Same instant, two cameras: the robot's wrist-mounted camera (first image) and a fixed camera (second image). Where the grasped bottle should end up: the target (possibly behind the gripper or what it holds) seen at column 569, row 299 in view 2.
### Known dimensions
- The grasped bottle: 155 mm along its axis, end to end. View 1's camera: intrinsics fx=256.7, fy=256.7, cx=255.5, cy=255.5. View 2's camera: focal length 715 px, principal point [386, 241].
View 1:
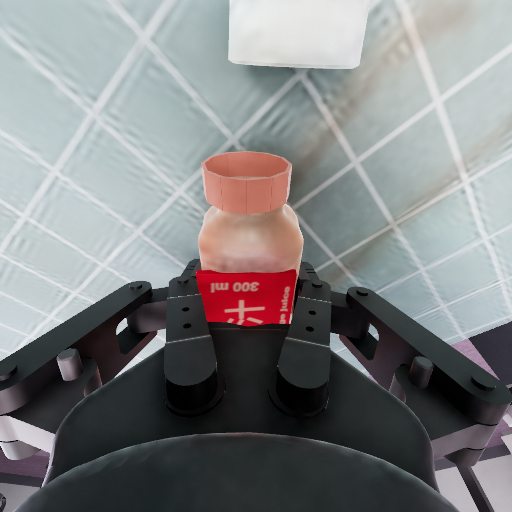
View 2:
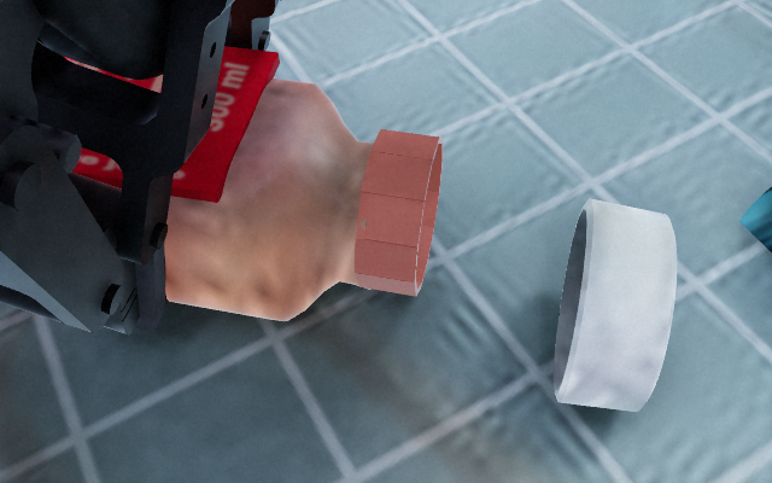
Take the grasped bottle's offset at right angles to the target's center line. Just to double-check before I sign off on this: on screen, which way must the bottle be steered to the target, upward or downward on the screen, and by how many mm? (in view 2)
Downward, 13 mm
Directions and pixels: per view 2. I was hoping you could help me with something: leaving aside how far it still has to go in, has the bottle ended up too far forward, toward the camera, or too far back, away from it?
back
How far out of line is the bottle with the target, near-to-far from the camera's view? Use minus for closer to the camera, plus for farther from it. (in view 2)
+7 mm
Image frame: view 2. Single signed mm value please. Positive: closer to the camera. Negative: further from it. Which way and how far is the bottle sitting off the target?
-7
